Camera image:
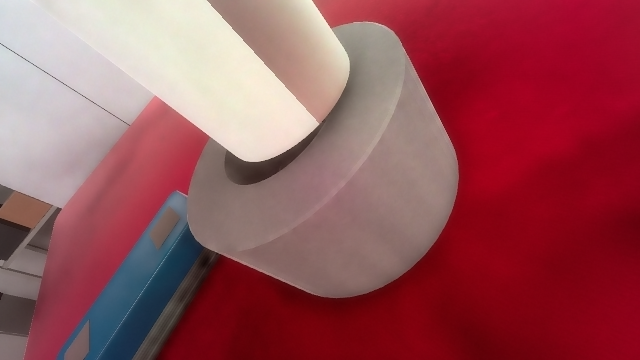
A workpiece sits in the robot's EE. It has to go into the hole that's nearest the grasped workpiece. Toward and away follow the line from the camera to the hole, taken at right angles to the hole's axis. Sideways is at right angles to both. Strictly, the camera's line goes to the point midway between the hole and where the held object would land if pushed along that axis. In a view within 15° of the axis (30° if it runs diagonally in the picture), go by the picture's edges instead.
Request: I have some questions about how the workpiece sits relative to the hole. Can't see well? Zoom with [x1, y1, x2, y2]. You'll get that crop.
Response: [150, 0, 450, 300]
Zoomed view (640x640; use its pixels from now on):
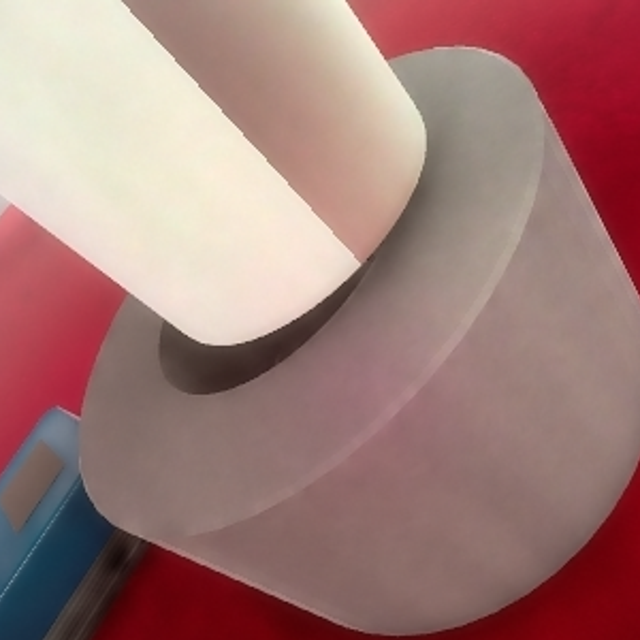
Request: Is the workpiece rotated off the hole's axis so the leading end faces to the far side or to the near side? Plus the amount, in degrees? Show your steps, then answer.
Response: If it were straight, the workpiece would be seen about 65° from end-on
It's seen about 66° from end-on
Its rear end leans 66 - 65 = 1° to the far side, so its leading end points to the near side
Answer: near side, 1°
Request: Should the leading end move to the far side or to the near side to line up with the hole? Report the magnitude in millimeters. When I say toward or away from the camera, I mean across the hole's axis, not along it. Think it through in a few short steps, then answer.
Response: Leading end at [296, 222], hole at [266, 259]
Gap along the axis ≈ 0.8 mm
Pushed straight in, it lands at [299, 226]
Its miss has a component of 1.2 px to the near side
Scale that way ≈ 2.82 px/mm
Offset = 1.2 / 2.82 = 0.4 mm
Answer: far side, 0.4 mm
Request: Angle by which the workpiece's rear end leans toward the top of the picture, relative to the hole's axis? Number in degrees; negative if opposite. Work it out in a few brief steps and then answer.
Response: Leading end at [296, 222]
30 mm back along its center line: [142, 59]
If it were straight, that would be at [141, 61]
The difference has a component of 2.7 px toward the top of the picture
At about 8.01 px/mm, that's 2.7 / 8.01 = 0.3 mm
Its rear end leans asin(0.3 / 30) = 1° that way, so its leading end points toward the bottom of the picture
Answer: 1
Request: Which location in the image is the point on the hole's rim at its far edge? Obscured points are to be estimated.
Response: [227, 215]
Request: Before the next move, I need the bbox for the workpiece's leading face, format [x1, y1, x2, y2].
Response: [187, 107, 430, 350]
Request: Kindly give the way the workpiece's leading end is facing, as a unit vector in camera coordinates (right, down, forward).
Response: [0.59, 0.53, 0.61]
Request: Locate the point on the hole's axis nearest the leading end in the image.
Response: [263, 256]
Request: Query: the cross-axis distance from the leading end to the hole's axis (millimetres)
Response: 7.3 mm
